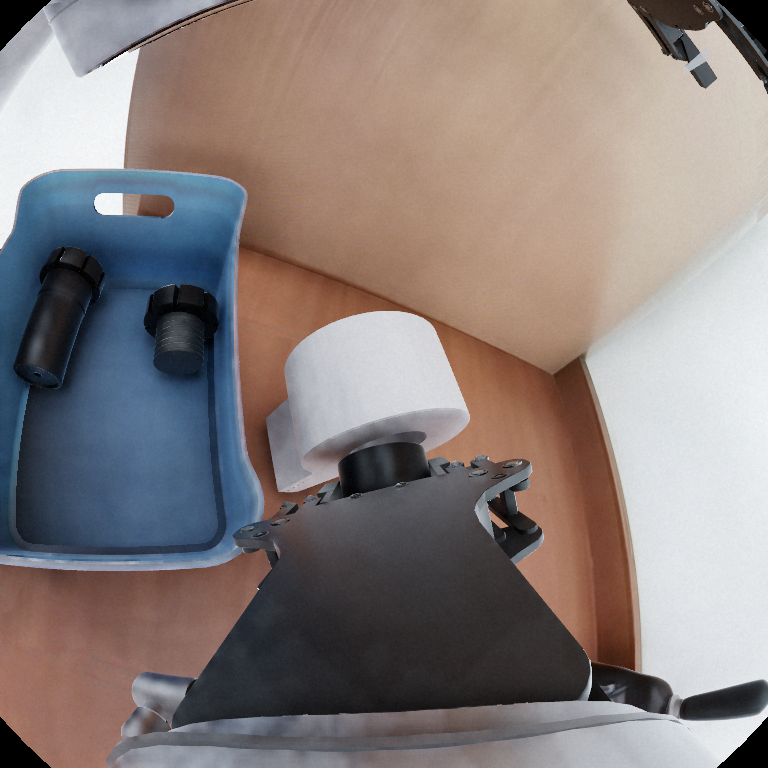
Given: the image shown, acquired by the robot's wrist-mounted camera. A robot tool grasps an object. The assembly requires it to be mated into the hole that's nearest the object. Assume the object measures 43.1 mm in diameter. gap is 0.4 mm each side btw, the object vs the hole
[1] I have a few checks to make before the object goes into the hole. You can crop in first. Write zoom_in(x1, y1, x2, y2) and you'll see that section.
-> zoom_in(270, 360, 460, 550)
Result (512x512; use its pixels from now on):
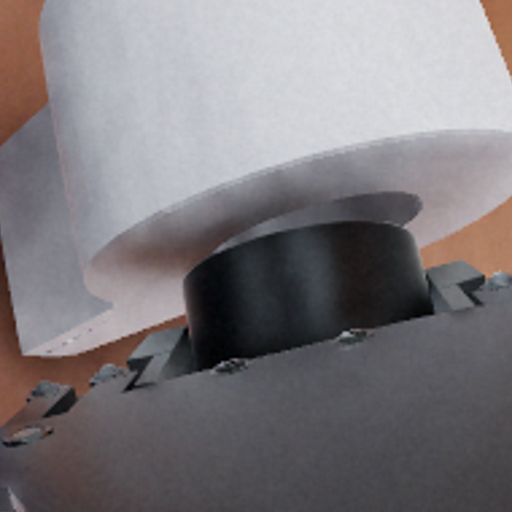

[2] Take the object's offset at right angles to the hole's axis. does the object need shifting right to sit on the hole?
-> yes

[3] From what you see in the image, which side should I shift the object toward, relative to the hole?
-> The right

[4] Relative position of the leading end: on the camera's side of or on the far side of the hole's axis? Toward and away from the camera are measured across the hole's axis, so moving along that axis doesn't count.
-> camera's side

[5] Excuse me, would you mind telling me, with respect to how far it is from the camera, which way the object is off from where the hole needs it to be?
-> Too near the camera

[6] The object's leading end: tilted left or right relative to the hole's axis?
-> right

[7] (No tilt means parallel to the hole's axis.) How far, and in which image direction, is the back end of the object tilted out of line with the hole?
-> 4° to the left

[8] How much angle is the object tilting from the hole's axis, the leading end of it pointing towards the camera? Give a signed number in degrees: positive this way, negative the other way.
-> -4

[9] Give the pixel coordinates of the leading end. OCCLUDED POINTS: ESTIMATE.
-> x=299, y=264

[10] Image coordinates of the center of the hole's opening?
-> x=317, y=236

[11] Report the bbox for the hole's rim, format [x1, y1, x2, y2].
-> [209, 191, 423, 274]

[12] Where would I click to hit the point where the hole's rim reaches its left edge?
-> x=210, y=266

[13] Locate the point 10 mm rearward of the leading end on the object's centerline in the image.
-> x=310, y=317

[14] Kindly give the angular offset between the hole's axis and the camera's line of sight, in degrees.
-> 76°

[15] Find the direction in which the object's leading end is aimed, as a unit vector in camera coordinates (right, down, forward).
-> [-0.20, -0.85, 0.48]

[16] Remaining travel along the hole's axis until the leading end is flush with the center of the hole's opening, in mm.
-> 7.8 mm

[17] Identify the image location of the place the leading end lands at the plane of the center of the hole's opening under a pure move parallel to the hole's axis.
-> x=287, y=225
